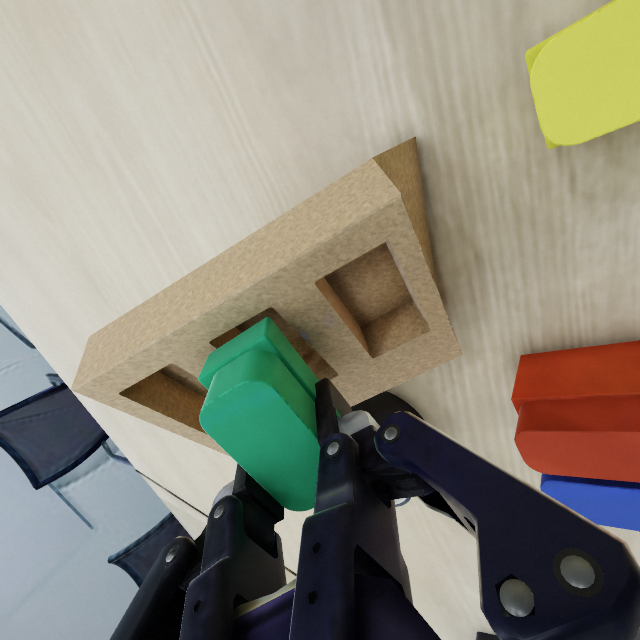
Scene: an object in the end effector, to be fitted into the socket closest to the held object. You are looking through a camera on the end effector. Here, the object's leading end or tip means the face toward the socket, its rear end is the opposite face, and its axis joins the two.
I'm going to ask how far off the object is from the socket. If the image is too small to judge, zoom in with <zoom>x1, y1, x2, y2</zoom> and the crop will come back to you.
<zoom>90, 230, 390, 530</zoom>
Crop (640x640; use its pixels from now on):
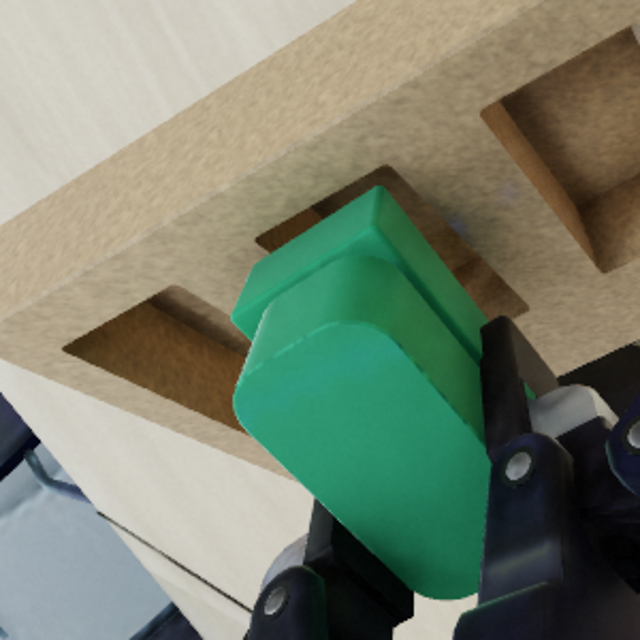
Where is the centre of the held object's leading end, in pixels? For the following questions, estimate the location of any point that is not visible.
(409, 337)
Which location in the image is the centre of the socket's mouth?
(407, 278)
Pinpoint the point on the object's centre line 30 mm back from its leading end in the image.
(404, 438)
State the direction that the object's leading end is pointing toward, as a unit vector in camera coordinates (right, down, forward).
[-0.08, -0.40, 0.91]
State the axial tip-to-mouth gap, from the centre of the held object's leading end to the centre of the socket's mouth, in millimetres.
15 mm
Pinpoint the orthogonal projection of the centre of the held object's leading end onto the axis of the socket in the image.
(417, 335)
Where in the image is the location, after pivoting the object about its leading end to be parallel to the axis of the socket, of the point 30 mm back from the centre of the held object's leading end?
(430, 476)
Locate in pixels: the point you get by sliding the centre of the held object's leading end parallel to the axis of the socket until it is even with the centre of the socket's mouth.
(400, 280)
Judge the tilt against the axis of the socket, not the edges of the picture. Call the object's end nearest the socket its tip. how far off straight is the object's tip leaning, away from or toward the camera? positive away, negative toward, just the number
+22°
